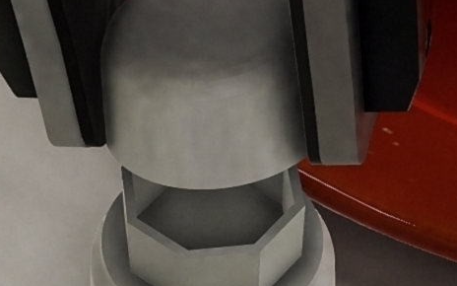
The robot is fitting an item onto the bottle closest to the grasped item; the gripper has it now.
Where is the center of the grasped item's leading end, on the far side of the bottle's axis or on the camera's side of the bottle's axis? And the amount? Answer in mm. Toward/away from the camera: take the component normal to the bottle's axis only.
Far side, 5.0 mm

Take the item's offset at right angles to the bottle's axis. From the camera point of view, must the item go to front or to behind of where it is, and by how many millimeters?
To front, 5.0 mm

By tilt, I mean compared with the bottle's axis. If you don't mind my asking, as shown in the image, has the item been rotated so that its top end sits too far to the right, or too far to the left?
Its top end sits 7° too far to the left.

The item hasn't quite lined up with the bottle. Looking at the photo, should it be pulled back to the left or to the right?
It should be pulled back to the left.

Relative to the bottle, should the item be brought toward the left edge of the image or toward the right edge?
It should be brought toward the left edge.

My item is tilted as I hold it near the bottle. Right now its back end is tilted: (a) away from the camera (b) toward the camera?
a
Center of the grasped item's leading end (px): (219, 111)
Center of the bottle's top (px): (211, 185)
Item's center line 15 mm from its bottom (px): (205, 21)
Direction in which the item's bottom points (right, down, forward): [0.19, 0.73, 0.66]
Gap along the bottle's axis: 9.8 mm
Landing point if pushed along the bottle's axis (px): (219, 158)
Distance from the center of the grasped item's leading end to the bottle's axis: 5.1 mm
